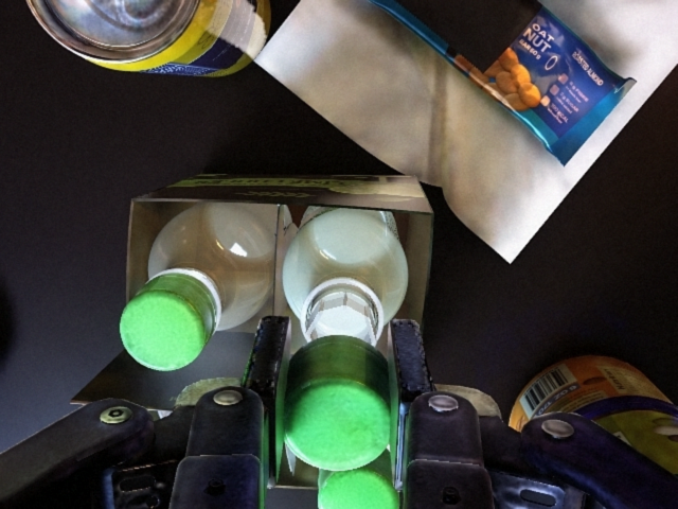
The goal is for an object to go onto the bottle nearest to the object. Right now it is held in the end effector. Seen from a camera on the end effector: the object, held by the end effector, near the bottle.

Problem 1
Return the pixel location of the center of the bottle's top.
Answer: (340, 338)

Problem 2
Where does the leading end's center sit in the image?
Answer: (338, 382)

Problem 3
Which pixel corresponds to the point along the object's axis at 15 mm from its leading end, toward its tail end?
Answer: (337, 419)

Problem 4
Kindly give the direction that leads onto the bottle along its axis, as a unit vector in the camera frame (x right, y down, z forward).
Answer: [0.03, -0.23, 0.97]

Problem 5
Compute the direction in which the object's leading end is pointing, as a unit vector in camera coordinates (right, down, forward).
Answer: [0.02, -0.37, 0.93]

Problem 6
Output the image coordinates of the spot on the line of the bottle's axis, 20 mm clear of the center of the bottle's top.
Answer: (338, 365)

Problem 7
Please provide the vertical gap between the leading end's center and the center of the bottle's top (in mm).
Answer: 36.8 mm

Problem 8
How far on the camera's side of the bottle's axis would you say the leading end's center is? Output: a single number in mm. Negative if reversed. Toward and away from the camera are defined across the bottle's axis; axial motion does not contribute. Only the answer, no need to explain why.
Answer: 2.6

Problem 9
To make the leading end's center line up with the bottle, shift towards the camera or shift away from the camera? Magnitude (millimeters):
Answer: away, 2.6 mm

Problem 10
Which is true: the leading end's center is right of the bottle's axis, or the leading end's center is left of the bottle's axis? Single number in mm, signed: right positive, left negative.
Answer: 0.2

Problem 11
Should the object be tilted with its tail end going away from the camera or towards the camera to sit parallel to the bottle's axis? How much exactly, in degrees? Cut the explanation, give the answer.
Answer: towards, 8.6 degrees

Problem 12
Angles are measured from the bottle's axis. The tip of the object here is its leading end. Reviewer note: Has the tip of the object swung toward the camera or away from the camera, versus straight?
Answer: The tip has swung 8.6° toward the camera.
